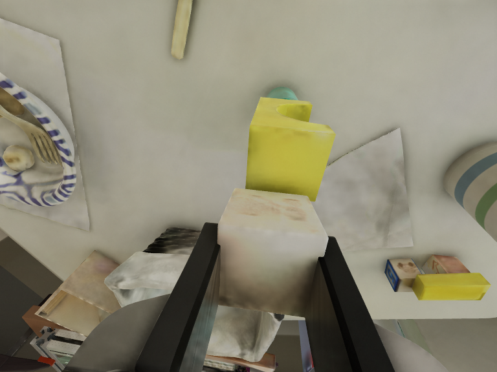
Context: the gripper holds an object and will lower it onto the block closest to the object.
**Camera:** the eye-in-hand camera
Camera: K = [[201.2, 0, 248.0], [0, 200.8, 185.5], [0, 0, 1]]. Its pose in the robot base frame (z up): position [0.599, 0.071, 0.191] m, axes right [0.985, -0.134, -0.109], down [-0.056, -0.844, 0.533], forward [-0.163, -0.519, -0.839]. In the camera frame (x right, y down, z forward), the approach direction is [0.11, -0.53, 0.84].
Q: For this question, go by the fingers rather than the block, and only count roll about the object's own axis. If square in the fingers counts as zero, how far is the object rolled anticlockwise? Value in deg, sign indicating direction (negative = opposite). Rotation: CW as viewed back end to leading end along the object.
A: -1
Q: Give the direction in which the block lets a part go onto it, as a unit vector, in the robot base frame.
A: [0.00, 0.00, -1.00]
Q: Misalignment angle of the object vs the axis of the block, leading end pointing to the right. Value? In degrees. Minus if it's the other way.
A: -2
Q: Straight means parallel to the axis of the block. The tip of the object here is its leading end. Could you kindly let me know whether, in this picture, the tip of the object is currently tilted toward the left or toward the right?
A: The tip is tilted toward the left.
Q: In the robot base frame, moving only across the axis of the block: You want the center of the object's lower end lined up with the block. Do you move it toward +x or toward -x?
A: +x
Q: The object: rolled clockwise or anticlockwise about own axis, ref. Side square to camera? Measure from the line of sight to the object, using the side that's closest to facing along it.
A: clockwise
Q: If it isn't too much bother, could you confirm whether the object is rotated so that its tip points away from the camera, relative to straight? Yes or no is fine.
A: Yes
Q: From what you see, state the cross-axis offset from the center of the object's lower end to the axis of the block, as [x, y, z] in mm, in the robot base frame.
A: [8.6, 21.2, 0.0]
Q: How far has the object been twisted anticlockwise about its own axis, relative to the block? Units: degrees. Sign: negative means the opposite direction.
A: 0
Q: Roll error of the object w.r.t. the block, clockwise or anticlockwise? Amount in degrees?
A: 0°
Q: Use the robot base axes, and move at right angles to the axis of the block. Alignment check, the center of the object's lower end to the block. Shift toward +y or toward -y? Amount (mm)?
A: +y, 21.2 mm
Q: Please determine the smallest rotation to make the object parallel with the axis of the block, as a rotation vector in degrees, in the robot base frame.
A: [13, -3, 0]
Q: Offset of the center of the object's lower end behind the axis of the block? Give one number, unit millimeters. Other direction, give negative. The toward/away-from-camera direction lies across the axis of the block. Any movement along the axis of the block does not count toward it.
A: 21.6
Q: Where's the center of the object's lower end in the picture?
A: (266, 223)
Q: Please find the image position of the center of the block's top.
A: (285, 167)
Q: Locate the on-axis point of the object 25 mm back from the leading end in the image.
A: (266, 266)
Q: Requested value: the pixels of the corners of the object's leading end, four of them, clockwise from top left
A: (234, 187), (308, 195), (296, 256), (230, 248)
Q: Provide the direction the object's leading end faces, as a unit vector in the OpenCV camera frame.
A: [0.09, -0.33, 0.94]
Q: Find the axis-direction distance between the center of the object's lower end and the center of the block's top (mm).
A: 7.7 mm
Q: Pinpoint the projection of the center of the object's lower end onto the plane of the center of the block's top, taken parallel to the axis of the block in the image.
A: (267, 211)
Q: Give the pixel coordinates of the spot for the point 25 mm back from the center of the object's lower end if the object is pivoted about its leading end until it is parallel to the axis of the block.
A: (264, 280)
